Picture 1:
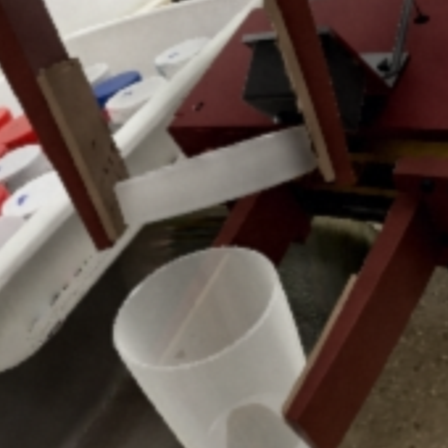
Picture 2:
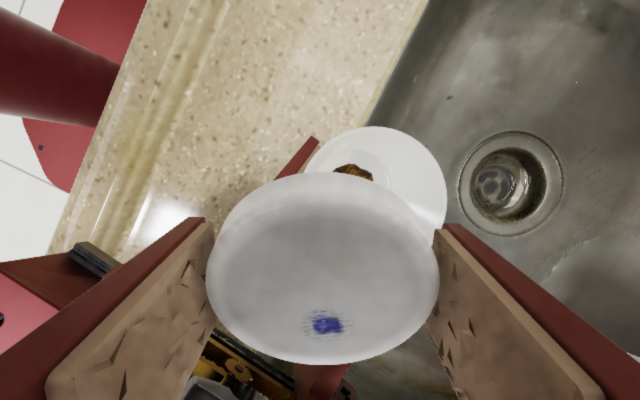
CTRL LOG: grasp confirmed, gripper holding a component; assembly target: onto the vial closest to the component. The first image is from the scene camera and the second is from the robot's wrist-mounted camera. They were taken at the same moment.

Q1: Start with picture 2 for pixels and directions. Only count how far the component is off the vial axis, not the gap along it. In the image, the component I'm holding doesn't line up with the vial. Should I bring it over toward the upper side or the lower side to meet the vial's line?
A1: upper
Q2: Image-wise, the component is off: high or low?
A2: Low
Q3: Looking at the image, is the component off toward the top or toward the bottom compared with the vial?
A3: It's off toward the bottom of the image.
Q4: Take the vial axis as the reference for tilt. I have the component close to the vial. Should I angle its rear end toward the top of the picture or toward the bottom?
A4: Top
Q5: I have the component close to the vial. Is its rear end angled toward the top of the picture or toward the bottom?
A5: Bottom
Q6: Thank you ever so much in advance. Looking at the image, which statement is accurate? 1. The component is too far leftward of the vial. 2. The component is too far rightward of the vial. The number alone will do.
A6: 1
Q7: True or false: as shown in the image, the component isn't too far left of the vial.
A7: False
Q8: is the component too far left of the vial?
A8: yes
